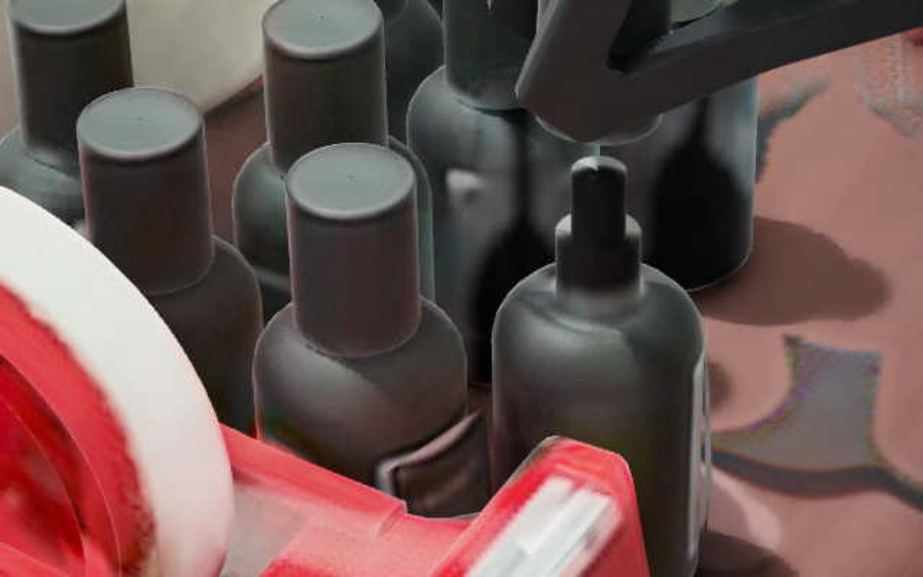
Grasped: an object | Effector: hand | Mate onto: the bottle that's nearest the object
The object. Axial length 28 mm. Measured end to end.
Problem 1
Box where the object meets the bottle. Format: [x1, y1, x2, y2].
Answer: [500, 70, 680, 250]
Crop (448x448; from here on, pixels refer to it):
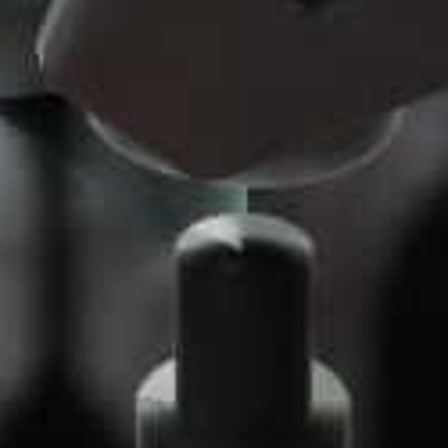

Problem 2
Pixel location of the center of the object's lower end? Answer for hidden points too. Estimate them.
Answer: (240, 103)

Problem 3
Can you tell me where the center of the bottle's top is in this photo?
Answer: (243, 252)

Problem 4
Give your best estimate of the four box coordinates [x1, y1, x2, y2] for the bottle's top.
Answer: [173, 212, 314, 291]

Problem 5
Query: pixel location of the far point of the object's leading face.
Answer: (240, 18)

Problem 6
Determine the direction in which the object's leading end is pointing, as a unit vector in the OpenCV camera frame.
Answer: [-0.04, 0.82, 0.57]

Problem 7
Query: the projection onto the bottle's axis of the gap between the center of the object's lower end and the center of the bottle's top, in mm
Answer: 11.6 mm

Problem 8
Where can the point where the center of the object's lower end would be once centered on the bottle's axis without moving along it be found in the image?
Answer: (244, 100)

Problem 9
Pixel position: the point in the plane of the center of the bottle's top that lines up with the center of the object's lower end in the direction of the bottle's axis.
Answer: (239, 255)

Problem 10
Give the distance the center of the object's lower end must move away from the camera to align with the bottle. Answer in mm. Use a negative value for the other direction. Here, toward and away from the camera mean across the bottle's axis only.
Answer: 0.3

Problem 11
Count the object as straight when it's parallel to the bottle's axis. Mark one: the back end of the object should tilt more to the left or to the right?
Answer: left

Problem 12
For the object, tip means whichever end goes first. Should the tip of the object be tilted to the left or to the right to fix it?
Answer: The tip should be tilted to the right.
